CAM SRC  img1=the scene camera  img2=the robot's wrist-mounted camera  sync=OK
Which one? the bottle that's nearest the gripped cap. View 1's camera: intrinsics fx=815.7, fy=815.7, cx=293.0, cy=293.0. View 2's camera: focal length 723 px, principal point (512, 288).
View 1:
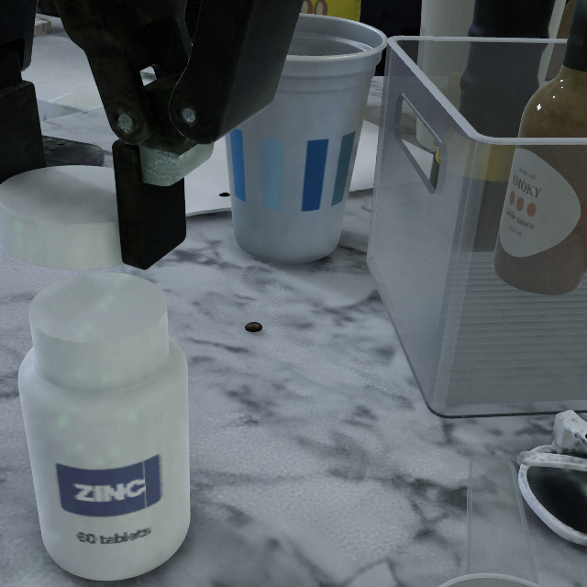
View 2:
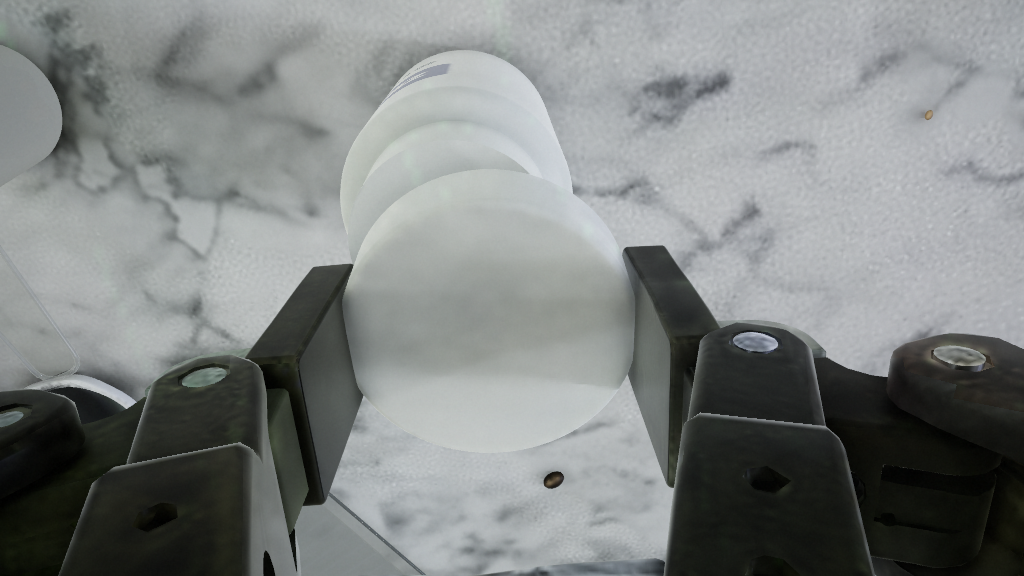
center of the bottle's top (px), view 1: (98, 304)
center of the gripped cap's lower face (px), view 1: (81, 235)
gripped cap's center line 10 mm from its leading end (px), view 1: (80, 203)
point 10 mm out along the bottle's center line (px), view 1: (96, 275)
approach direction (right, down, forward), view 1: [-0.05, 0.86, 0.51]
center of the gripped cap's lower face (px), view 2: (490, 298)
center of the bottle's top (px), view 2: (453, 243)
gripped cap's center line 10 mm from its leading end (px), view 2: (490, 329)
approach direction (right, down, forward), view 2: [-0.03, -0.42, 0.91]
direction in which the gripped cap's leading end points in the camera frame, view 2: [-0.02, -0.48, 0.88]
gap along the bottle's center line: 20 mm
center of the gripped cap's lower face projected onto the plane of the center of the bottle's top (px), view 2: (489, 254)
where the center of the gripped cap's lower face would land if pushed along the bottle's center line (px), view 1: (86, 294)

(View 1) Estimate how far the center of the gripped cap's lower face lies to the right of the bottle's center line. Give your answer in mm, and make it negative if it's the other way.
-3

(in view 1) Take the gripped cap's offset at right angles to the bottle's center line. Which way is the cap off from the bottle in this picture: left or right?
left

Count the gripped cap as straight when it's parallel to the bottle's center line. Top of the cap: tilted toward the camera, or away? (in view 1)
Away

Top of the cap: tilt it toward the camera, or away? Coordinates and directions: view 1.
Toward

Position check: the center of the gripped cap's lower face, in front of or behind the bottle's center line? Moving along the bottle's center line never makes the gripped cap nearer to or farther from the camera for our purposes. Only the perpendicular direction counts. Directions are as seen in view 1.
behind

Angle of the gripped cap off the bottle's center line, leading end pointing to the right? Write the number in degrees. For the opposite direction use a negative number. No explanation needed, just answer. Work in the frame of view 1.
-3.3

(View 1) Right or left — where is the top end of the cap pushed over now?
It is pushed over to the right.
